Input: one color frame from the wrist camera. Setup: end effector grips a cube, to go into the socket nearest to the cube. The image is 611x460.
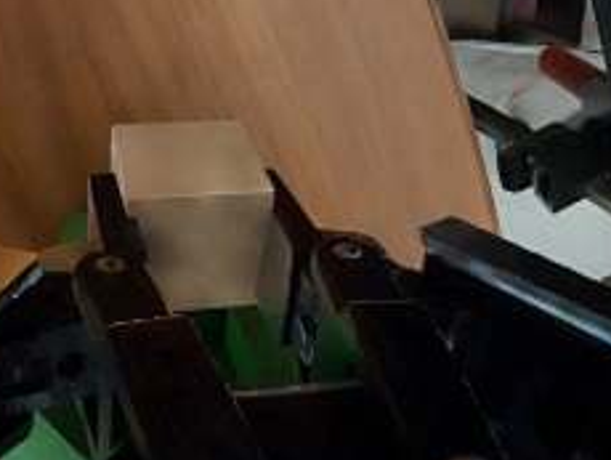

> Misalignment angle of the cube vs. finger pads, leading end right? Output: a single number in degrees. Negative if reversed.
0
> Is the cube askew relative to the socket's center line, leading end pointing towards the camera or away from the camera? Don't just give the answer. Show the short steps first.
Leading end at (178, 267)
20 mm back along its center line: (185, 190)
If it were straight, that would be at (184, 183)
The difference has a component of 6.2 px towards the camera
At about 1.84 px/mm, that's 6.2 / 1.84 = 3.4 mm
Its rear end leans asin(3.4 / 20) = 10° that way, so its leading end points away from the camera
Answer: Away
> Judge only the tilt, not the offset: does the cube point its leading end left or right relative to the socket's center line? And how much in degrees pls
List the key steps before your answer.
Leading end at (178, 267)
20 mm back along its center line: (185, 190)
If it were straight, that would be at (184, 183)
The difference has a component of 1.7 px right
At about 4.82 px/mm, that's 1.7 / 4.82 = 0.4 mm
Its rear end leans asin(0.4 / 20) = 1° that way, so its leading end points left
Answer: Left, 1 degree
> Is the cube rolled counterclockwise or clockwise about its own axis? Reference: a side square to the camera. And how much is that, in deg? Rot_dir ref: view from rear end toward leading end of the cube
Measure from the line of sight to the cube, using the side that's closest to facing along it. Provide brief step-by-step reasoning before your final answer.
Across its leading end, its midline runs from (115, 271) to (240, 263)
Square to the camera, that would run from (115, 262) to (242, 272)
So it's rolled about 13° counterclockwise
Answer: Counterclockwise, 13 degrees
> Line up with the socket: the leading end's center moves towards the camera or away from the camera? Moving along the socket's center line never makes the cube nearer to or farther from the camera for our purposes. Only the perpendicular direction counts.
Towards
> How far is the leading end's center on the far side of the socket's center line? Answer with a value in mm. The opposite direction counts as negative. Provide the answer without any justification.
7.9
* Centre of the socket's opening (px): (173, 343)
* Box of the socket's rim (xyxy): [93, 300, 264, 392]
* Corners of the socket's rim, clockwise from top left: (93, 305), (229, 300), (264, 384), (104, 392)
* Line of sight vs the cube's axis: 52 degrees
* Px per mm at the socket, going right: 4.6
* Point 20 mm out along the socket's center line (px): (179, 262)
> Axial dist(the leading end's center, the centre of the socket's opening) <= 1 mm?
No
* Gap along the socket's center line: 14.6 mm
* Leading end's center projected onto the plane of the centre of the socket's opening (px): (174, 324)
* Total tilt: 10 degrees
